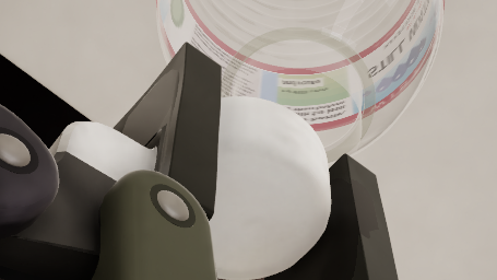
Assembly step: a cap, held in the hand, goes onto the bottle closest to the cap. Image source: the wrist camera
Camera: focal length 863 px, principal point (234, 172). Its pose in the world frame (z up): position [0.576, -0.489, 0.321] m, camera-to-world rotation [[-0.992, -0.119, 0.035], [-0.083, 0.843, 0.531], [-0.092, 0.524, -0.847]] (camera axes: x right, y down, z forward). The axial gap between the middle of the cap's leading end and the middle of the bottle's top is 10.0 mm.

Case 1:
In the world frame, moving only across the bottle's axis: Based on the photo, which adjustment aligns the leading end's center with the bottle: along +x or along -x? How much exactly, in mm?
-x, 8 mm
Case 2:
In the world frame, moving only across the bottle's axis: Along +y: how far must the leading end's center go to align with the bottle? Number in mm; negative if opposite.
-3
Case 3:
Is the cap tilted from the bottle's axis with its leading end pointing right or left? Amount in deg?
Left, 5°
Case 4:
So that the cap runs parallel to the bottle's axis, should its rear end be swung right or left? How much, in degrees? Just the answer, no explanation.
Left, 5°
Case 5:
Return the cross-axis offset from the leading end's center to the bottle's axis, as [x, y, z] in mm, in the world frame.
[-8.2, -3.4, 0.0]
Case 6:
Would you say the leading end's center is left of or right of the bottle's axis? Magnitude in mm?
Left, 8 mm
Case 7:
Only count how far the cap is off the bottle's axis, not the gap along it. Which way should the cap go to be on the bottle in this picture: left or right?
right
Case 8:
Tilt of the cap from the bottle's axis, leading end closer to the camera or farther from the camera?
Closer
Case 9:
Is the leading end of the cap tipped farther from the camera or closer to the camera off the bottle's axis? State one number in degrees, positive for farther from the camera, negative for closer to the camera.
-2
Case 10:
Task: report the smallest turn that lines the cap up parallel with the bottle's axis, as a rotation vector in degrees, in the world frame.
[2, 5, 0]
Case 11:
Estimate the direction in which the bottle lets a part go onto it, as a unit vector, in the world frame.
[0.00, 0.00, -1.00]
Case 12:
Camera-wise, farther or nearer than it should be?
Farther
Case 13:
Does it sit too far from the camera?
Yes.
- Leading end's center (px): (239, 172)
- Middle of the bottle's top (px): (294, 129)
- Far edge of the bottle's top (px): (287, 185)
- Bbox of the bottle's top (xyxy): [229, 69, 361, 185]
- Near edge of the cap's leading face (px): (247, 94)
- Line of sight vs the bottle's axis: 29°
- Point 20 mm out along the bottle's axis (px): (290, 194)
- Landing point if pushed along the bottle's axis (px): (244, 141)
